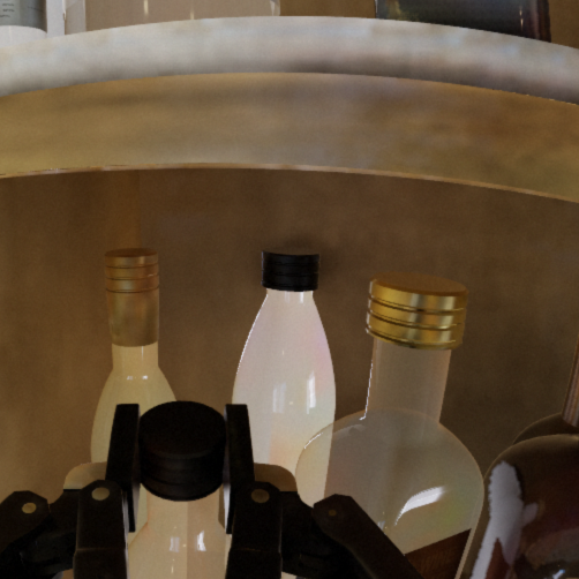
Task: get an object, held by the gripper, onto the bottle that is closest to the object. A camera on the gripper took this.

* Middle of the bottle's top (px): x=182, y=482
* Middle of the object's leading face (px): x=182, y=470
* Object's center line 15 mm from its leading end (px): x=181, y=435
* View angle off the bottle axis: 58.3 deg
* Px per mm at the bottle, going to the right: 2.9
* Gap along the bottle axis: 5.0 mm
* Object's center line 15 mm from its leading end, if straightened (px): x=181, y=430
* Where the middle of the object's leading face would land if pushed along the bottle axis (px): x=182, y=483

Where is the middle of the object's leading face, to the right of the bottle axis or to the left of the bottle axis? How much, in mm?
Left, 0.2 mm

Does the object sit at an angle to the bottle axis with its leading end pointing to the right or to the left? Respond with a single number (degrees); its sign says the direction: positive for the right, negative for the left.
0.1

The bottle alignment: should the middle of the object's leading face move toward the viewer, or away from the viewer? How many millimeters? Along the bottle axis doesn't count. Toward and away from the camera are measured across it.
Away, 0.4 mm

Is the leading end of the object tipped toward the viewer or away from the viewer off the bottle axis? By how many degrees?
Away, 11.4 deg

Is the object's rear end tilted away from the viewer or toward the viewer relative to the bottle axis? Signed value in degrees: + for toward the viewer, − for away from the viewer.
11.4
